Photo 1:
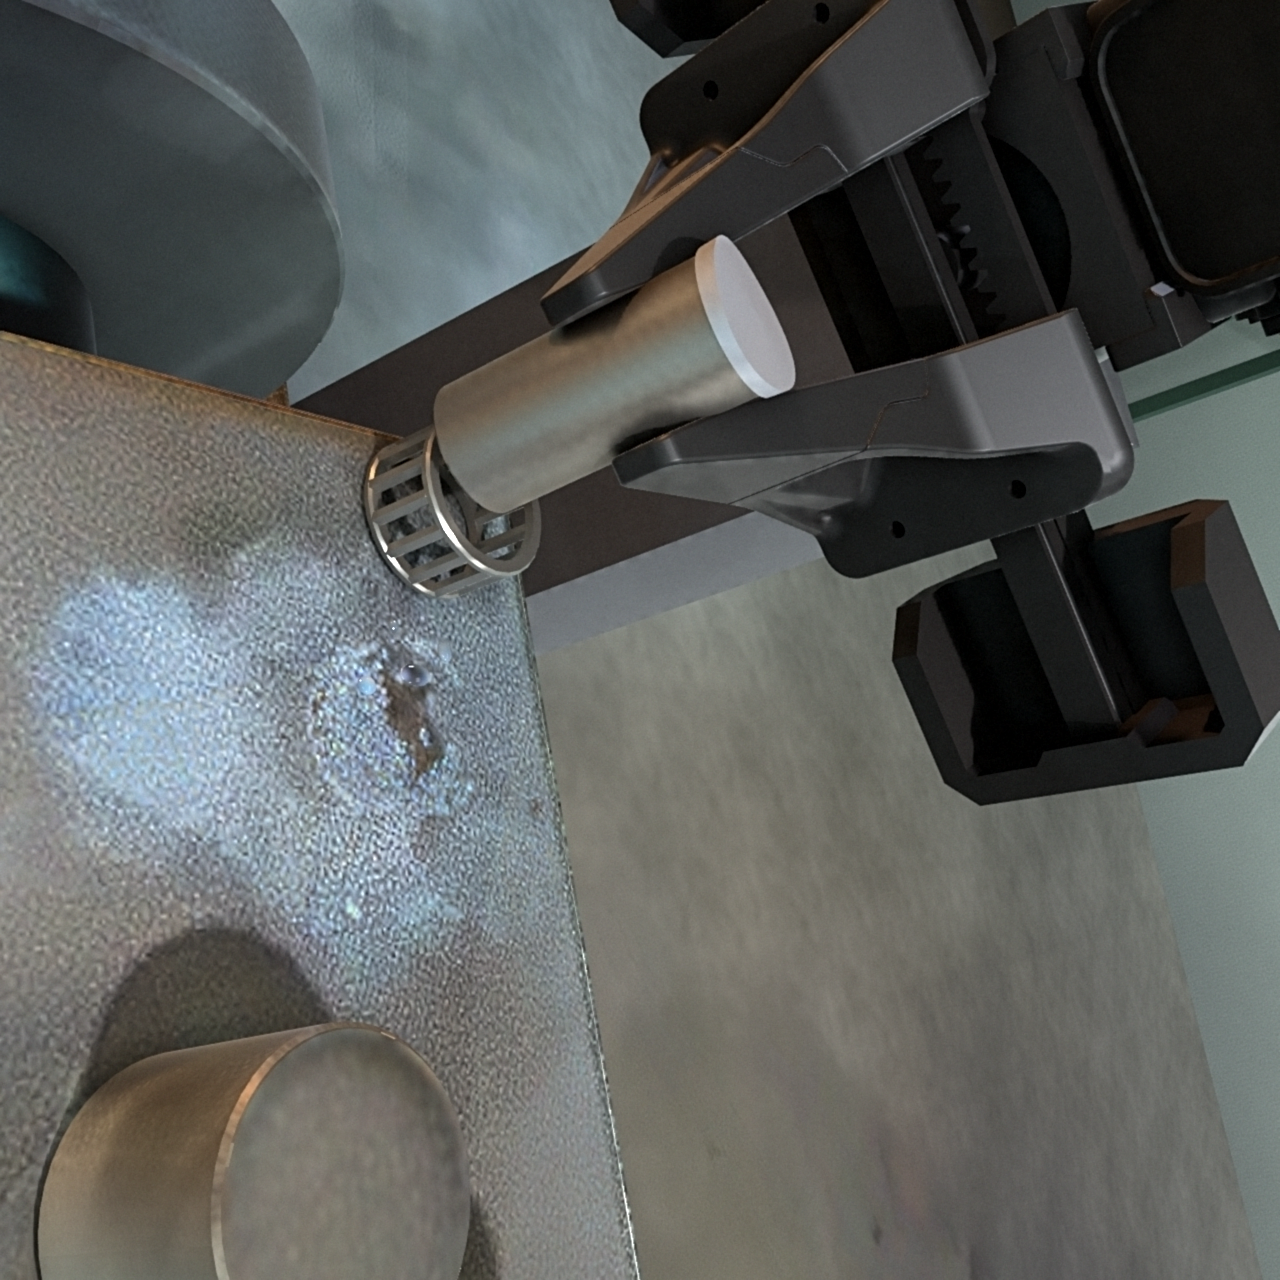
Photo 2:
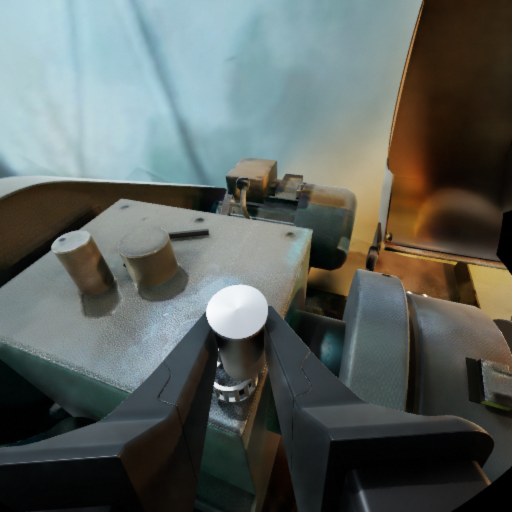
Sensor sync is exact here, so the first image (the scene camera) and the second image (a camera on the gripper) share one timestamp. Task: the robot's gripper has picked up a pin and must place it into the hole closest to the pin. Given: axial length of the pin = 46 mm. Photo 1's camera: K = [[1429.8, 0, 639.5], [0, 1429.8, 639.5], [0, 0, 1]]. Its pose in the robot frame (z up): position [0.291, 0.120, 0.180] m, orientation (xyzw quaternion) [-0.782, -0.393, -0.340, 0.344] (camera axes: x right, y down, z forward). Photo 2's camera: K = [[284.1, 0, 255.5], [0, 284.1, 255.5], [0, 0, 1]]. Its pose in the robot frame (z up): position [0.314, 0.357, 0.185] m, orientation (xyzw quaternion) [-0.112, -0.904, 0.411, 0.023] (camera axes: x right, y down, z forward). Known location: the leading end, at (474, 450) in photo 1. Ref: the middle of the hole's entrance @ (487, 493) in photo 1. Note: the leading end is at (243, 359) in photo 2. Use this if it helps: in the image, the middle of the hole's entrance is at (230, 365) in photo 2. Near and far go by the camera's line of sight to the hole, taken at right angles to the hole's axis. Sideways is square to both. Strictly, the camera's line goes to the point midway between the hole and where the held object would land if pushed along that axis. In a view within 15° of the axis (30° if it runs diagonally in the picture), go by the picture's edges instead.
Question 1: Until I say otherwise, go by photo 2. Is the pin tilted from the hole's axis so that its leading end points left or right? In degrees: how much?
0°

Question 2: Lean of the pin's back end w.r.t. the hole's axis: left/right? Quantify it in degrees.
0°

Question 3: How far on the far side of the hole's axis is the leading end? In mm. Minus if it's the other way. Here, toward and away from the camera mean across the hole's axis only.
0

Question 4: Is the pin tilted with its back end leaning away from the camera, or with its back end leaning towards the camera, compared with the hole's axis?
towards

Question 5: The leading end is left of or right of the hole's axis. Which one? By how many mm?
right, 7 mm

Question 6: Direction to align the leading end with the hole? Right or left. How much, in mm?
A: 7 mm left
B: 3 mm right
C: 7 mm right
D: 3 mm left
A
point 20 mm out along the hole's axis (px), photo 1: (595, 446)
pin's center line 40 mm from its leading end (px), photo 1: (716, 332)
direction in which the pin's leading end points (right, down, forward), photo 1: [-0.84, 0.33, 0.42]
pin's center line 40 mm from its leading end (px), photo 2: (238, 317)
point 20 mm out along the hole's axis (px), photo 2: (225, 342)
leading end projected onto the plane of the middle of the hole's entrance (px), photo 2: (244, 361)
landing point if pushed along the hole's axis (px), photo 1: (464, 454)
